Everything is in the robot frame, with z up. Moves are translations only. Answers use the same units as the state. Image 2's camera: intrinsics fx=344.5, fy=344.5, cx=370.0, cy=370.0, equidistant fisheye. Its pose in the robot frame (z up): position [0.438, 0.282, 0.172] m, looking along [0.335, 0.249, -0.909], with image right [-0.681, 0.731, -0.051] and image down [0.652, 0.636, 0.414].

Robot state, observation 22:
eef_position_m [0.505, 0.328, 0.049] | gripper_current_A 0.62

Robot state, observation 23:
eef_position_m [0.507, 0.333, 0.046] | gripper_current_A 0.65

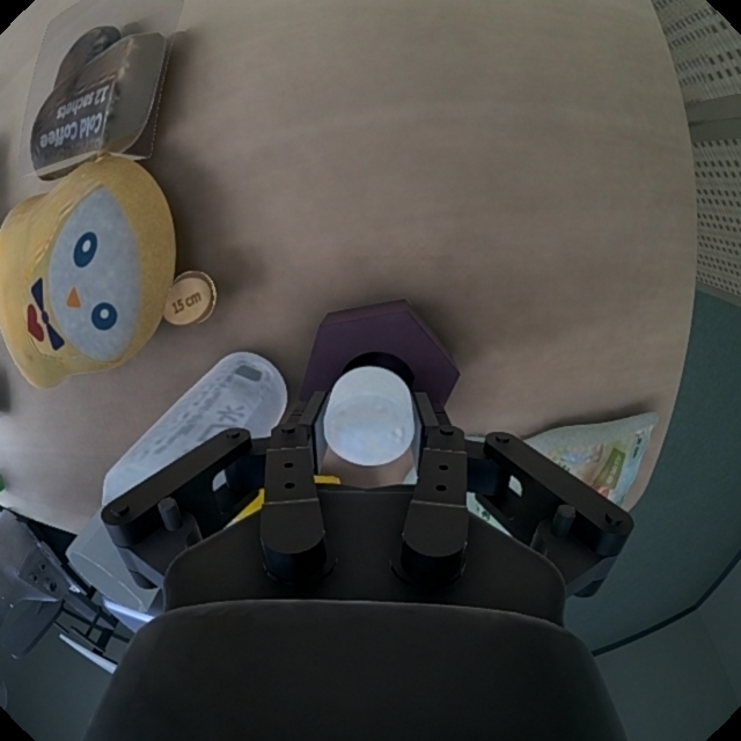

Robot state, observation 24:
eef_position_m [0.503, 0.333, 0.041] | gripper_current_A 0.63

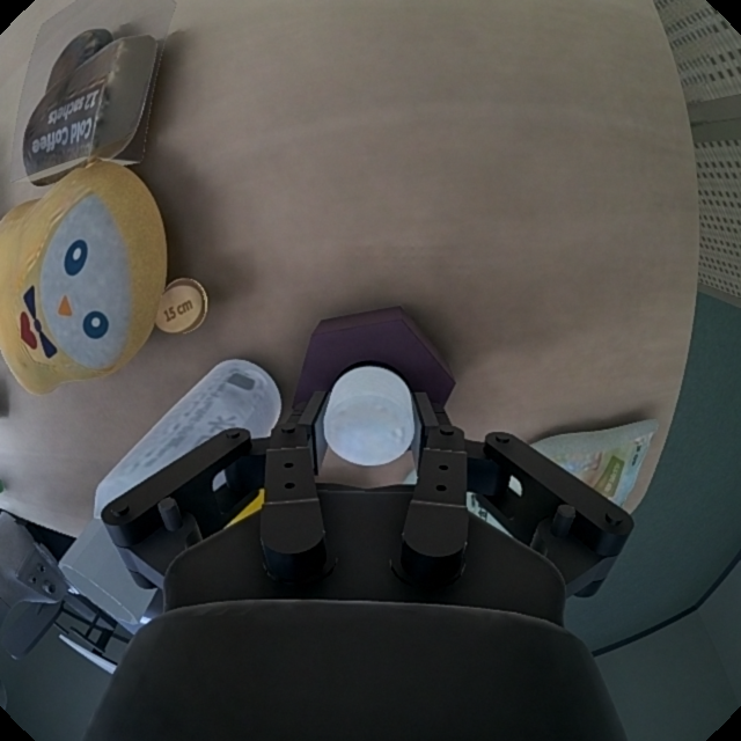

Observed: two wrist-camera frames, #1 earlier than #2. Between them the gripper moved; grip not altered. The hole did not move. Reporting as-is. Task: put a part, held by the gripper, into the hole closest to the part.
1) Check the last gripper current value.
0.63 A
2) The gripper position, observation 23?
[0.507, 0.333, 0.046]
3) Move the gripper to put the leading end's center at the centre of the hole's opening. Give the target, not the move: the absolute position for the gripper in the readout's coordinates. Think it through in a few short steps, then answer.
Now at [0.503, 0.333, 0.041]
Move by [0.001, 0.001, -0.007]
x: 0.503 + 0.001 = 0.504
y: 0.333 + 0.001 = 0.334
z: 0.041 - 0.007 = 0.034
So: [0.504, 0.334, 0.034]
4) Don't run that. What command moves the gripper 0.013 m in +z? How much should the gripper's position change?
[0.000, 0.000, 0.013]
